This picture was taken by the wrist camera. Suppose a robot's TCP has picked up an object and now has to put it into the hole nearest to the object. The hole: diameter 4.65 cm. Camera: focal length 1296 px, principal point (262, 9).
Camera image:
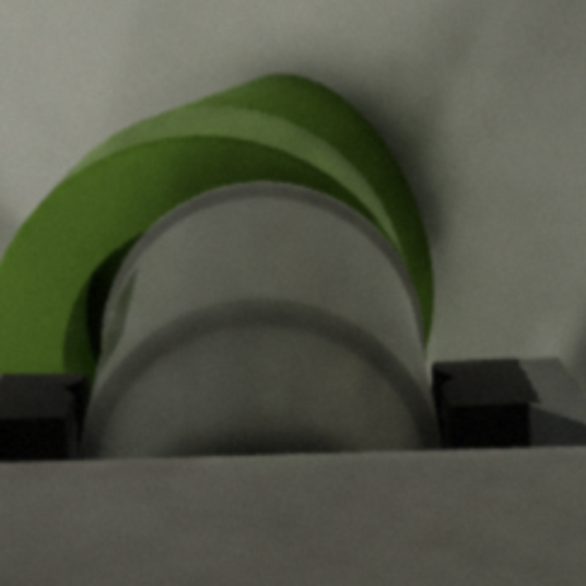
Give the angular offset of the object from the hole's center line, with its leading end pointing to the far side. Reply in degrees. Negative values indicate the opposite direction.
1
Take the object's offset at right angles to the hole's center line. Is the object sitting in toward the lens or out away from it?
in
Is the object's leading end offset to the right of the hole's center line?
yes
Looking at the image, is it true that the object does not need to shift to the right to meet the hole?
Yes
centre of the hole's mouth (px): (202, 358)
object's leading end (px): (263, 338)
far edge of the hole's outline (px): (183, 493)
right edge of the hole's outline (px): (340, 378)
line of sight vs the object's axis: 17°
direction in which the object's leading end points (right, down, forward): [0.01, -0.05, 1.00]
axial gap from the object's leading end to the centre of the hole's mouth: 29.5 mm
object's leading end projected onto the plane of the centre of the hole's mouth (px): (266, 283)
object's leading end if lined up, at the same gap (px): (188, 424)
